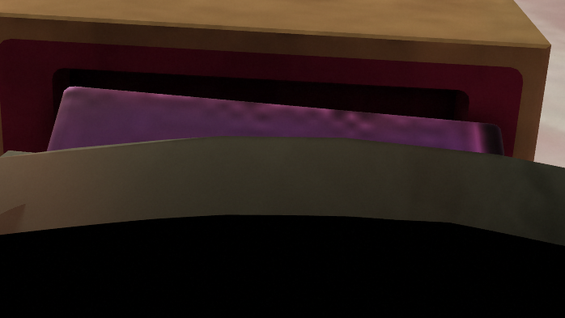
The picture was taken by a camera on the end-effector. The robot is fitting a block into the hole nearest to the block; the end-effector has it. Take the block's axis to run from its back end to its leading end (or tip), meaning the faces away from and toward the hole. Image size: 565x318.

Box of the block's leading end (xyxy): [62, 84, 503, 265]
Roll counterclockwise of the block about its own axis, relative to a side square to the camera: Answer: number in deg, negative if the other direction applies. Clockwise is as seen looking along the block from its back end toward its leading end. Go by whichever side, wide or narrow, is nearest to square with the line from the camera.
-1
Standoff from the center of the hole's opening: 8 mm
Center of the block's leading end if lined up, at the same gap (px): (258, 196)
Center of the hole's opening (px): (260, 178)
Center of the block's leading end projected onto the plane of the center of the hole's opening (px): (280, 164)
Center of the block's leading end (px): (279, 182)
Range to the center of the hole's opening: 17.2 cm
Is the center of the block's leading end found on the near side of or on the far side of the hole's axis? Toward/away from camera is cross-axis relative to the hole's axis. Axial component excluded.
Near side
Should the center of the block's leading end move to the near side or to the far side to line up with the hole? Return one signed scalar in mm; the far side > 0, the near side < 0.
3
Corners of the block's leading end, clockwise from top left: (62, 84), (503, 123), (461, 265), (77, 235)
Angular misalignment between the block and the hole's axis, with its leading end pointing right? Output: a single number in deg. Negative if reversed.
0
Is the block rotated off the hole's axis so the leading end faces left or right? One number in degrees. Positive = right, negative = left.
0
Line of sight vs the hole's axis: 22°
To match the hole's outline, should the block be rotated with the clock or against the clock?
against
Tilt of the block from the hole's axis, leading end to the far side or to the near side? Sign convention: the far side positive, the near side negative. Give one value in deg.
-22
